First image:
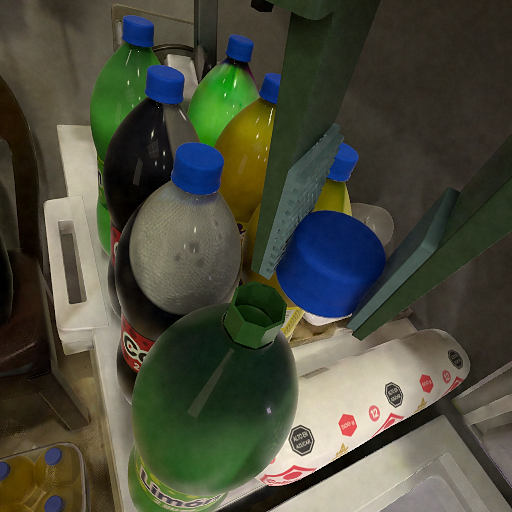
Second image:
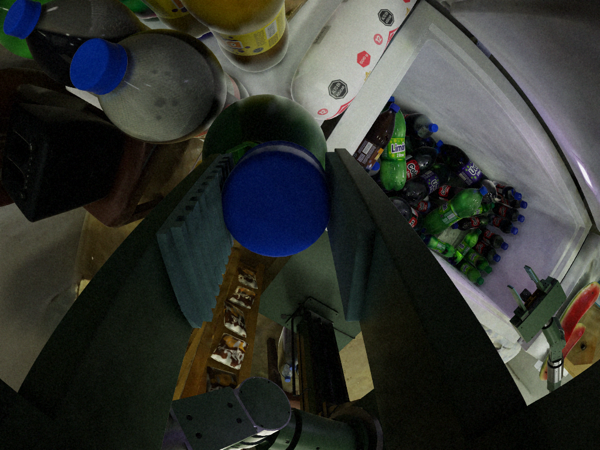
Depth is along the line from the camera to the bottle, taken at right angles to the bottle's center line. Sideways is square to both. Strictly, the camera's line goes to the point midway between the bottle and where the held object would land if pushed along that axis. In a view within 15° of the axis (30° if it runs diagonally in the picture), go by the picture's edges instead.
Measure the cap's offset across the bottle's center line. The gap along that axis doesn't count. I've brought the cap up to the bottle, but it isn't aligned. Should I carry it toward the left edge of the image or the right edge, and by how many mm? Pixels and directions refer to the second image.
The left edge, 15.4 mm
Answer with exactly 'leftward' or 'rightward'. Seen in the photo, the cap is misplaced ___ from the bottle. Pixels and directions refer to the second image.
rightward
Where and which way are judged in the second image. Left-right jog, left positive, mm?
15.4 mm
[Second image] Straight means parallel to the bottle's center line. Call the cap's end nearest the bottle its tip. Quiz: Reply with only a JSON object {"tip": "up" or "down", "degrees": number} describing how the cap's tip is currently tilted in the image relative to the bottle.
{"tip": "up", "degrees": 5}
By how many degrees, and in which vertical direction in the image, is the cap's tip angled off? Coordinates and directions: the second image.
5° up
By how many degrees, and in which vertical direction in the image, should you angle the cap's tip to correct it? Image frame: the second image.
5° down
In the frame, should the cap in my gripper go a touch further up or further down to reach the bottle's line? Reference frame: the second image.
up
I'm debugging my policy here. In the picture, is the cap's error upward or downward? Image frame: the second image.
Downward
